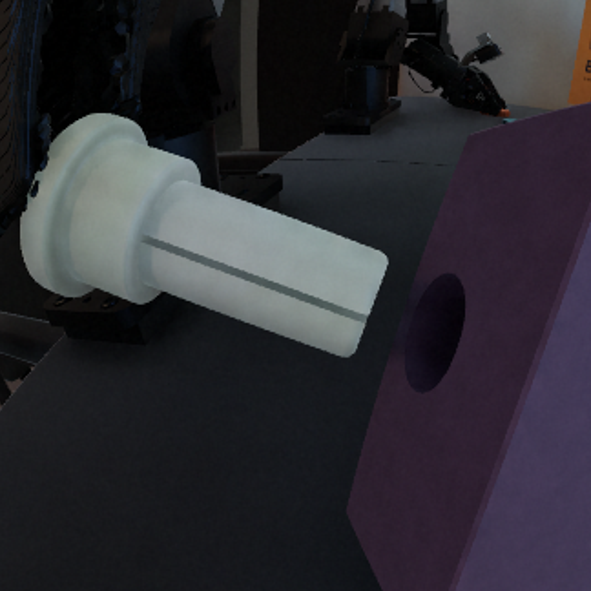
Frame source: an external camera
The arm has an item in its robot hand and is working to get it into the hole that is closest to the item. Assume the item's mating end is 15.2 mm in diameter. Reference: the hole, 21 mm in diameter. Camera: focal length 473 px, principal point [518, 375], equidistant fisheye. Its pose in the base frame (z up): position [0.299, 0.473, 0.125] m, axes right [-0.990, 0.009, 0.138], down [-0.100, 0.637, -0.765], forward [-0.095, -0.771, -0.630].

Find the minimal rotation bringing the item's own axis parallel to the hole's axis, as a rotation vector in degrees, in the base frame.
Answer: [-5, -5, 14]
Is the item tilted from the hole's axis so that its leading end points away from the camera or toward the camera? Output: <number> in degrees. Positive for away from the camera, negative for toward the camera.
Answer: -15
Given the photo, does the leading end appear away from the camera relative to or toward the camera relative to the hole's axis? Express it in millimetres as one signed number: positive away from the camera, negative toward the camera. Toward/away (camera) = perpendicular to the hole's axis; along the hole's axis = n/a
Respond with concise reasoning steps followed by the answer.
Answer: Leading end at [370, 307], hole at [431, 332]
Gap along the axis ≈ 14.9 mm
Pushed straight in, it lands at [462, 333]
Its miss has a component of 29.4 px toward the camera
Scale that way ≈ 2.77 px/mm
Offset = 29.4 / 2.77 = 10.6 mm
Answer: -10.6
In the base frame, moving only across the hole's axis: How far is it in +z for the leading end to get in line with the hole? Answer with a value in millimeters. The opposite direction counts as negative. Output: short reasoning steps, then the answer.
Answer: Move down in the image ≈ 1.1 mm, along [0.18, 0.57, -0.80]
Move away from the camera ≈ 10.6 mm, along [0.49, -0.75, -0.43]
z: 1.1 × -0.8 + 10.6 × -0.43 = -5.4 mm
Answer: -5.4
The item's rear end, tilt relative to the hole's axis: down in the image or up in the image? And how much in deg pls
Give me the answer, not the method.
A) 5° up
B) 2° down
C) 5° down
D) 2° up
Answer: A
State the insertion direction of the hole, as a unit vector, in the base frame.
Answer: [-0.85, -0.32, -0.42]
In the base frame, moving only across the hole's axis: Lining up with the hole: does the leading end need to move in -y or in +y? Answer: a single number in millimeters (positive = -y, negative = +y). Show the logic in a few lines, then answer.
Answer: Move down in the image ≈ 1.1 mm, along [0.18, 0.57, -0.80]
Move away from the camera ≈ 10.6 mm, along [0.49, -0.75, -0.43]
y: 1.1 × 0.57 + 10.6 × -0.75 = -7.3 mm
Answer: 7.3
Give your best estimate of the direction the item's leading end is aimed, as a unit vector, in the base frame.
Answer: [-0.93, -0.07, -0.35]
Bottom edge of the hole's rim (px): [415, 392]
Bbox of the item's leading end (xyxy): [351, 255, 390, 360]
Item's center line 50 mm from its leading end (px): [76, 200]
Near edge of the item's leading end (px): [372, 306]
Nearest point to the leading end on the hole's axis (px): [349, 309]
